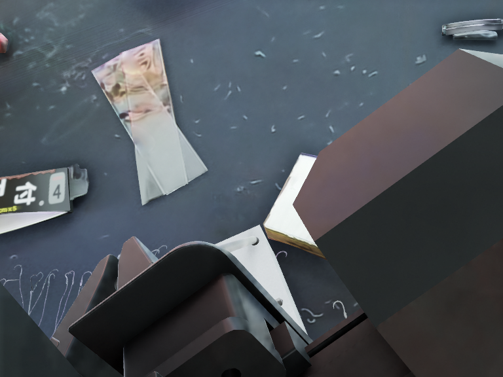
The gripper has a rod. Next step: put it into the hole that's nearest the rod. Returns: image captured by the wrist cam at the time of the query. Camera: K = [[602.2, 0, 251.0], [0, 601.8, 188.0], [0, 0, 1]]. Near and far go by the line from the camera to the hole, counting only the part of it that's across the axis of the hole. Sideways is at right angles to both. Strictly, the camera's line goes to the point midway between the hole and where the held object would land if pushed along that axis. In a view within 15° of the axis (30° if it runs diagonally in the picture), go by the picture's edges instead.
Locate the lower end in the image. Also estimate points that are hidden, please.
(253, 239)

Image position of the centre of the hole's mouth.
(254, 241)

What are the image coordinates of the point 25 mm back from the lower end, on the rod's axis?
(246, 241)

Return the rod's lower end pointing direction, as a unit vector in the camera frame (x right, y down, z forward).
[0.15, 0.03, 0.99]

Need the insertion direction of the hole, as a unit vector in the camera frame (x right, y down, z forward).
[0.27, 0.56, 0.78]

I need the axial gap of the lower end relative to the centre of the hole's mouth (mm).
2

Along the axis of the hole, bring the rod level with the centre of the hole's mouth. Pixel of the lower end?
(253, 241)

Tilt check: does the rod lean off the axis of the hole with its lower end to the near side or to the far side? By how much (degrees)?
33° to the far side

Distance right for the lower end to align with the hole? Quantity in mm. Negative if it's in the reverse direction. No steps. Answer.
0

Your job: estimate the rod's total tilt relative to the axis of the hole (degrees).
34
